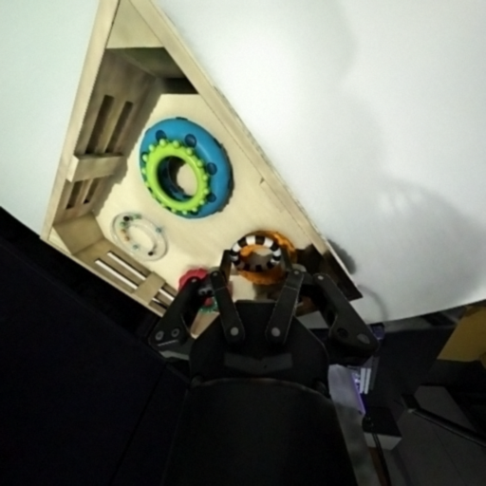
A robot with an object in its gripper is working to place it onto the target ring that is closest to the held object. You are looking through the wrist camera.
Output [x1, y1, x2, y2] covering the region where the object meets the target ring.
[190, 180, 350, 340]
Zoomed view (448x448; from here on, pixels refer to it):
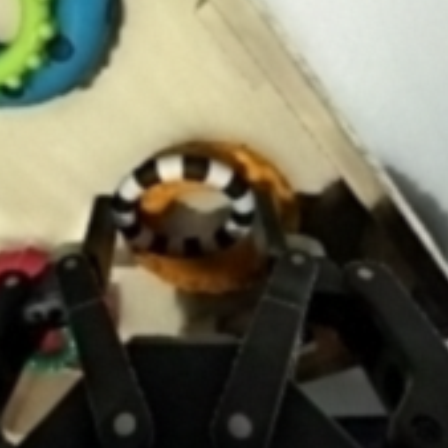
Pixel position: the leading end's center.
(182, 203)
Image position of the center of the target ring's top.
(204, 237)
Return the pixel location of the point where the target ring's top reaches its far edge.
(197, 293)
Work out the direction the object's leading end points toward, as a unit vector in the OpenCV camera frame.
[0.04, -0.70, 0.72]
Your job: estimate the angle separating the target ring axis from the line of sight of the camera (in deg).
41°
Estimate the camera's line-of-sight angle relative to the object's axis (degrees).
48°
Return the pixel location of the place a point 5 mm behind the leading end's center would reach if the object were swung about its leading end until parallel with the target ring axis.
(181, 210)
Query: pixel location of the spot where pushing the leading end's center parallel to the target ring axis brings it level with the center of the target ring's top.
(184, 192)
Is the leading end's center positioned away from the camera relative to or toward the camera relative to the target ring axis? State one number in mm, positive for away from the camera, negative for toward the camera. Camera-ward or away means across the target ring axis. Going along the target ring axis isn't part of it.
-24.6
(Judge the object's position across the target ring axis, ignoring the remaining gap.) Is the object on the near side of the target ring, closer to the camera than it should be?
Yes
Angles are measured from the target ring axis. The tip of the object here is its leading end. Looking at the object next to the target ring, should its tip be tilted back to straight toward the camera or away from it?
Its tip should be tilted back away from the camera.
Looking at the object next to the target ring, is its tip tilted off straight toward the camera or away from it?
Its tip is tilted off toward the camera.
